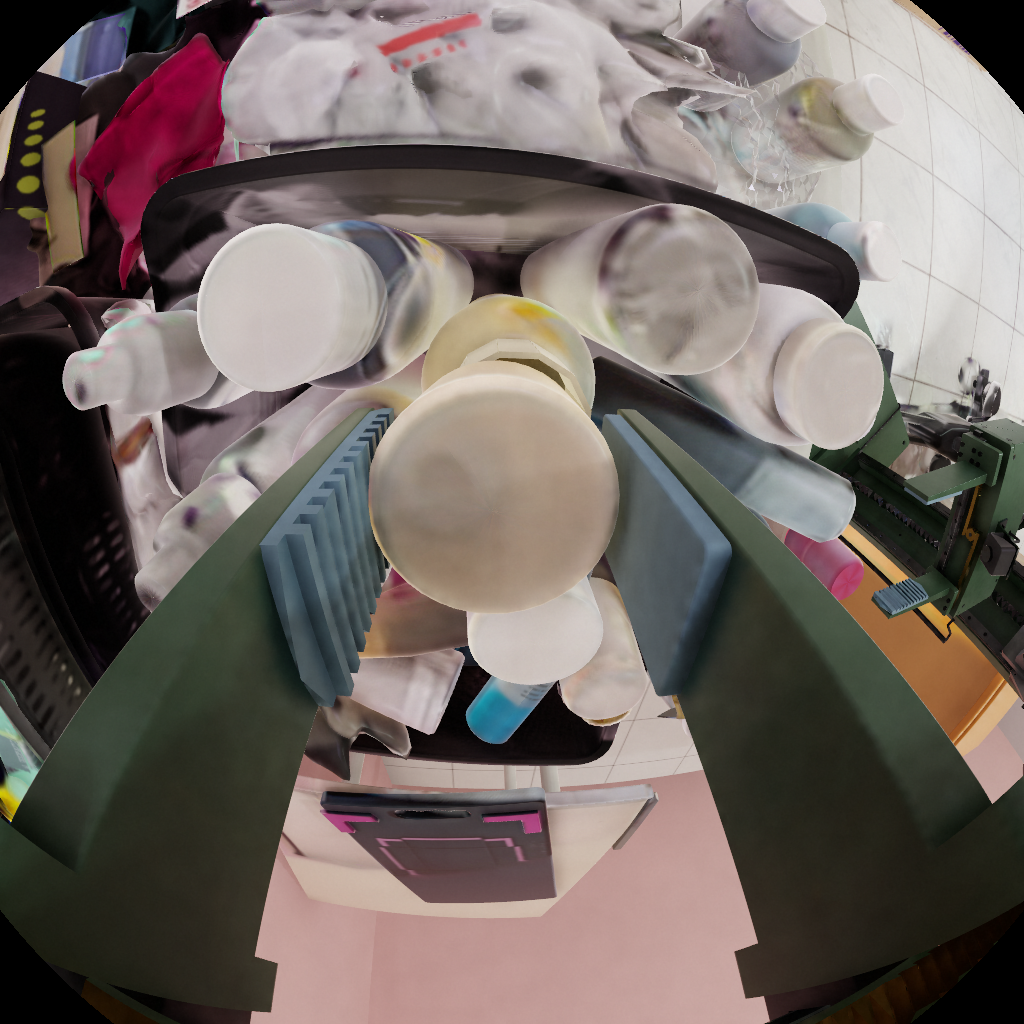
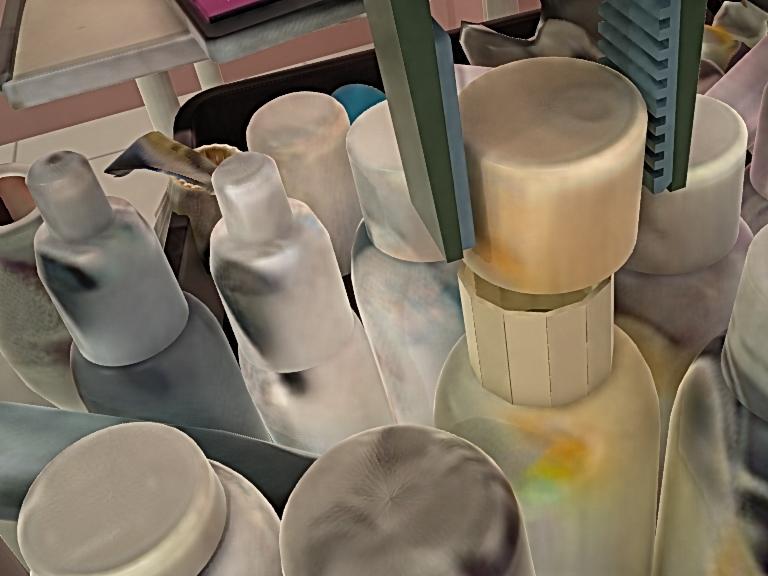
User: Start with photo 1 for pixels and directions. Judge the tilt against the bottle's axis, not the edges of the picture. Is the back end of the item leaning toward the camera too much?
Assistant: Yes
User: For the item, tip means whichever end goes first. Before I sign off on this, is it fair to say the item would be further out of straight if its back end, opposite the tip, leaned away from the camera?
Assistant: No
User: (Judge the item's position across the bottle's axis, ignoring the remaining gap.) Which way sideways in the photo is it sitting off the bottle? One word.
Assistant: left
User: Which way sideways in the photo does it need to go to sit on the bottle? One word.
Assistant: right
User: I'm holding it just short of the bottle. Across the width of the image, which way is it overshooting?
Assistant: To the left.
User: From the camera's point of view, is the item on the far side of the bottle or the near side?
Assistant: The far side
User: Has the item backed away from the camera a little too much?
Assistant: Yes
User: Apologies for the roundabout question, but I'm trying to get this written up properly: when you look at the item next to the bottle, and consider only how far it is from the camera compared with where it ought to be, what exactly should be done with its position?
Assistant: Move it closer to the camera
